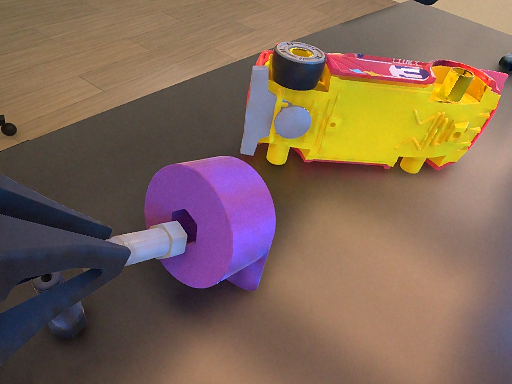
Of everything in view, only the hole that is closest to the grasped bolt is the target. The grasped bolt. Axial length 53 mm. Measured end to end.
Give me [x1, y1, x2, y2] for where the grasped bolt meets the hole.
[110, 190, 220, 300]
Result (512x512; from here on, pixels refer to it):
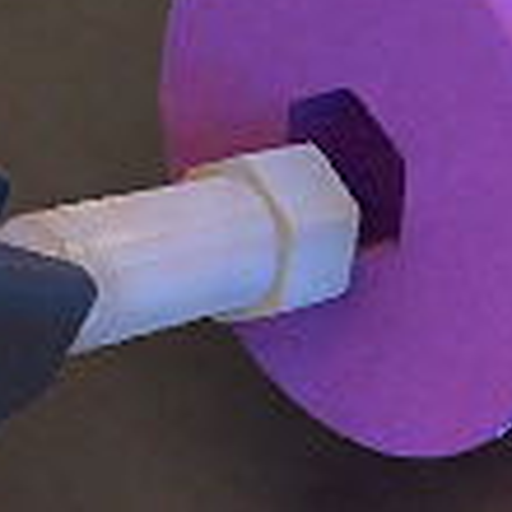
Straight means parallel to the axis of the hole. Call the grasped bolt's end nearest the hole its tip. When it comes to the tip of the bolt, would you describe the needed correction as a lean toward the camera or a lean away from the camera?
Toward
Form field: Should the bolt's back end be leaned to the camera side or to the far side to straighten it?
The back end should be leaned 7.0° to the far side.
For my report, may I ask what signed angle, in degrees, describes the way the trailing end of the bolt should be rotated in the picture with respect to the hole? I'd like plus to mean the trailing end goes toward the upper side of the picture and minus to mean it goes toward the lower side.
-5.5°
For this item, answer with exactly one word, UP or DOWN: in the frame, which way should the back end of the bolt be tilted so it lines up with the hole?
DOWN
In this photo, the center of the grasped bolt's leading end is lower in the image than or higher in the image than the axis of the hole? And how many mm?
4 mm lower
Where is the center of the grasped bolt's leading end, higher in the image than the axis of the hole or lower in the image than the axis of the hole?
Lower
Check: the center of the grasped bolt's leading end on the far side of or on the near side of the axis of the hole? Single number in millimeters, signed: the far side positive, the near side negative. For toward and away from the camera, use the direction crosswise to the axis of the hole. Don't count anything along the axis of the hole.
+7
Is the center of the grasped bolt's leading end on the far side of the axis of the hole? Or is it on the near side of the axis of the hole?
Far side
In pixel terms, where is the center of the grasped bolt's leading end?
(299, 224)
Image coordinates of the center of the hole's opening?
(343, 175)
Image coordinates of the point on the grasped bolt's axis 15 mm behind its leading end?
(203, 247)
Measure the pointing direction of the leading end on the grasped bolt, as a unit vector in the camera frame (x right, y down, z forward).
[0.54, -0.07, 0.84]
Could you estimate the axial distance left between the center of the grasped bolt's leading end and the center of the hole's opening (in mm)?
3
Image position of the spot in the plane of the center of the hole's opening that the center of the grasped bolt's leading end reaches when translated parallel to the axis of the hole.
(318, 216)
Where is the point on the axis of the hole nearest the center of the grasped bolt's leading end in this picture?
(324, 182)
